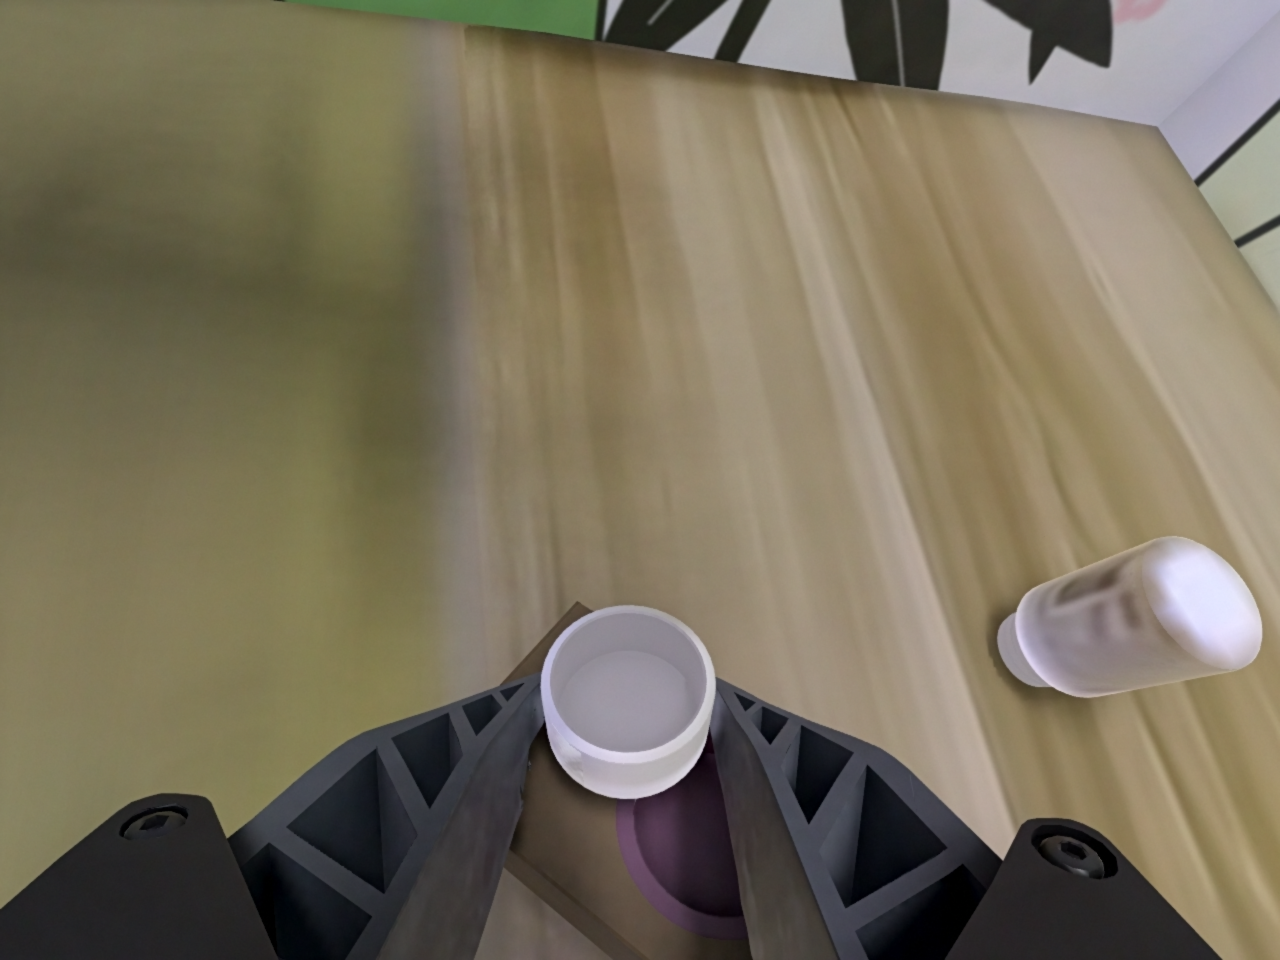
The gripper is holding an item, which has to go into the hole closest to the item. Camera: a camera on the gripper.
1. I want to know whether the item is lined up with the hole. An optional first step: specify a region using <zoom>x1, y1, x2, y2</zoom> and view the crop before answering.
<zoom>290, 320, 930, 960</zoom>
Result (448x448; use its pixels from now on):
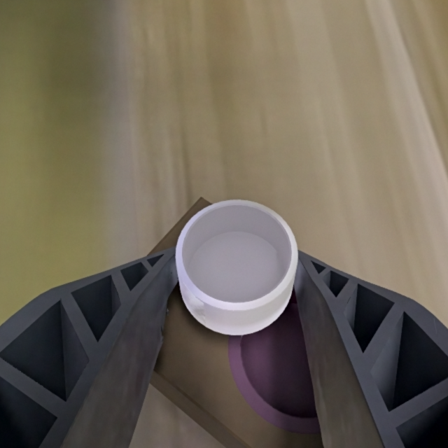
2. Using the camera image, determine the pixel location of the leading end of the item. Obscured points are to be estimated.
[236, 278]
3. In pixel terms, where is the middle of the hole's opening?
[300, 348]
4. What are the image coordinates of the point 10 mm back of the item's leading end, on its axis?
[236, 258]
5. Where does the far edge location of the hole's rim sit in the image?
[312, 292]
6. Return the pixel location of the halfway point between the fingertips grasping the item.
[237, 256]
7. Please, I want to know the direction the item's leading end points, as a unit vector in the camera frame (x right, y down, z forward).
[-0.02, 0.72, 0.70]
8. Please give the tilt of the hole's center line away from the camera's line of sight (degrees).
21.2°
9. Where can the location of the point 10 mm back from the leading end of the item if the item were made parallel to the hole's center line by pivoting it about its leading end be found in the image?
[239, 258]
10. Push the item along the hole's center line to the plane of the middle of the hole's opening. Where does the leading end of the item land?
[233, 299]
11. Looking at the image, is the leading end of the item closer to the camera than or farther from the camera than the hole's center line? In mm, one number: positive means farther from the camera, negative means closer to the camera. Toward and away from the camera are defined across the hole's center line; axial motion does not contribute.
6.1
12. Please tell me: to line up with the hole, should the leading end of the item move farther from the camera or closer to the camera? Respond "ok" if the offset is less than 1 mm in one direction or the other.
Closer
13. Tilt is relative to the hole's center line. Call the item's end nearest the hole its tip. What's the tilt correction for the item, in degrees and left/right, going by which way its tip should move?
3.3° left
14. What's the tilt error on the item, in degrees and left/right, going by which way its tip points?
3.3° right
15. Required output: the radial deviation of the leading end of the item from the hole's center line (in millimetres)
20.3 mm
